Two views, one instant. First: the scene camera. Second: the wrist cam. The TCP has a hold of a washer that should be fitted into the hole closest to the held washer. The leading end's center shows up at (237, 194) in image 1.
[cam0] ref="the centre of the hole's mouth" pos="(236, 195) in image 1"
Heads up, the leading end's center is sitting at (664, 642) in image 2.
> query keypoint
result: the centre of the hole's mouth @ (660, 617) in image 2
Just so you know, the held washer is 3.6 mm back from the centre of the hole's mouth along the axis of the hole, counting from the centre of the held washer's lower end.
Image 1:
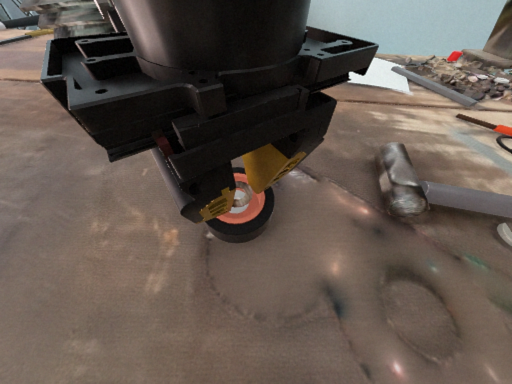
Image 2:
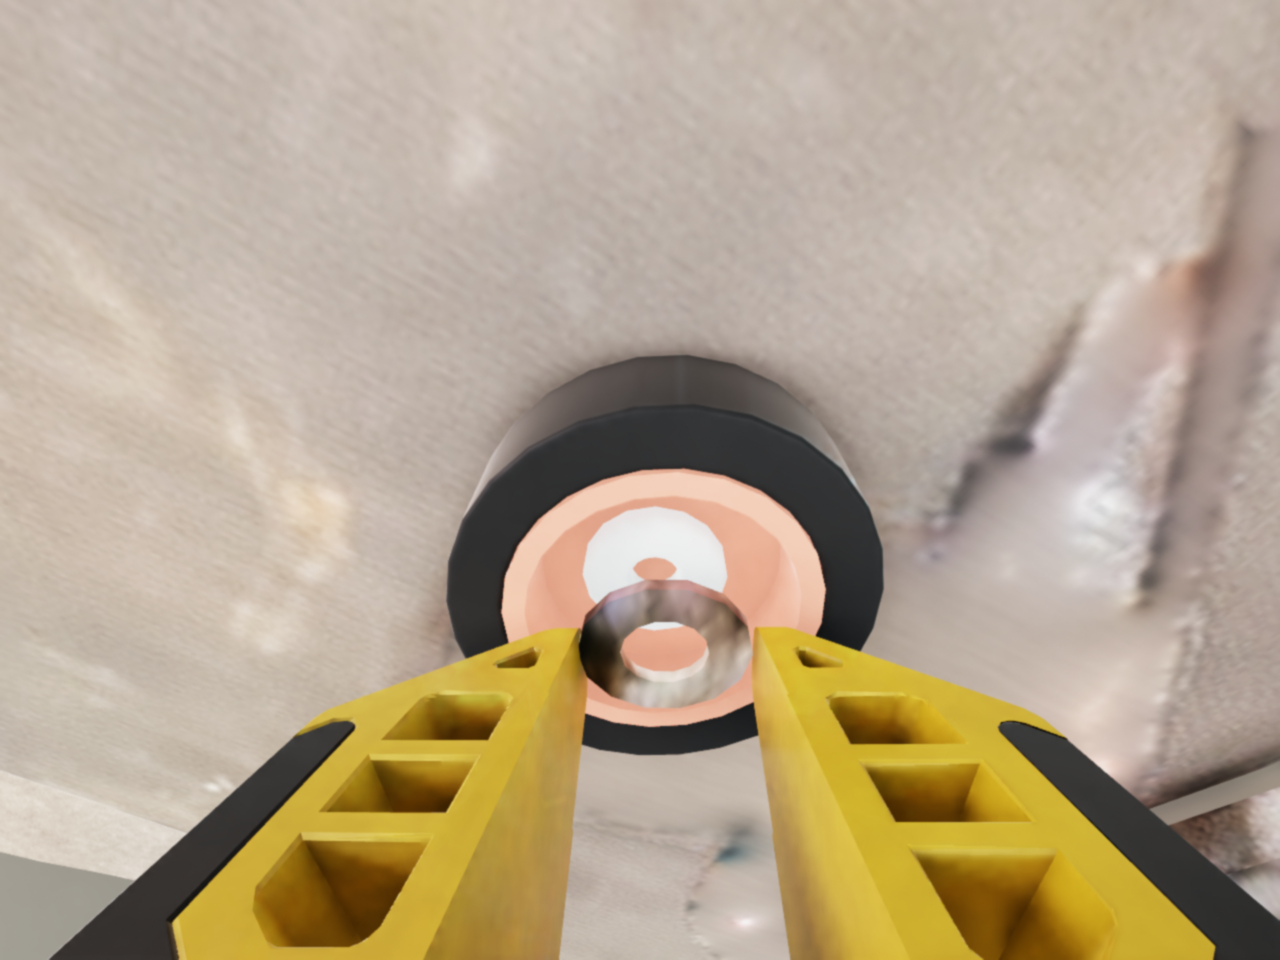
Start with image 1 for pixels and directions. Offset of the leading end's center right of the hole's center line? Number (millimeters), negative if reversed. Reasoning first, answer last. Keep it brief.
Leading end at (237, 194), hole at (236, 195)
Gap along the axis ≈ 3.6 mm
Pushed straight in, it lands at (237, 196)
Its miss has a component of 1.5 px right
Scale that way ≈ 1.14 px/mm
Offset = 1.5 / 1.14 = 1.3 mm
=> 1.3
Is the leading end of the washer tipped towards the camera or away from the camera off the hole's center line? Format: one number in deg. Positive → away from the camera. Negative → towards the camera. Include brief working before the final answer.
If it were straight, the washer would be seen about 36° from end-on
It's seen about 34° from end-on
Its rear end leans 36 - 34 = 2° towards the camera, so its leading end points away from the camera
=> 2
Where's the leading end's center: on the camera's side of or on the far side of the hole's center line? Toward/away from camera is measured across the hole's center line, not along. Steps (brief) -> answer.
Image 1: leading end at (237, 194), hole at (236, 195)
Image 2: leading end at (664, 642), hole at (660, 617)
Let g be the gap along the axis, d the offset away from image 1's camera, and s the offset to the right in image 1
s ≈ 1.3 mm
In image 1 it looks 0.9 mm out along the axis: 0.58 g + 0.82 d - 0.01 s = 0.9
In image 2 it looks 3.8 mm out along the axis: 0.69 g - 0.65 d + 0.3 s = 3.8
Solving: g = 3.6 mm, d = -1.4 mm
=> camera's side
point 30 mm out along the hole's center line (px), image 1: (233, 172)
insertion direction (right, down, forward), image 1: [-0.03, 0.59, 0.81]
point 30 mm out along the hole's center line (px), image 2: (662, 802)
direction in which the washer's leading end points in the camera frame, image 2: [0.03, -0.54, 0.84]
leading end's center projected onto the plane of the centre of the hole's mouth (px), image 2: (664, 625)
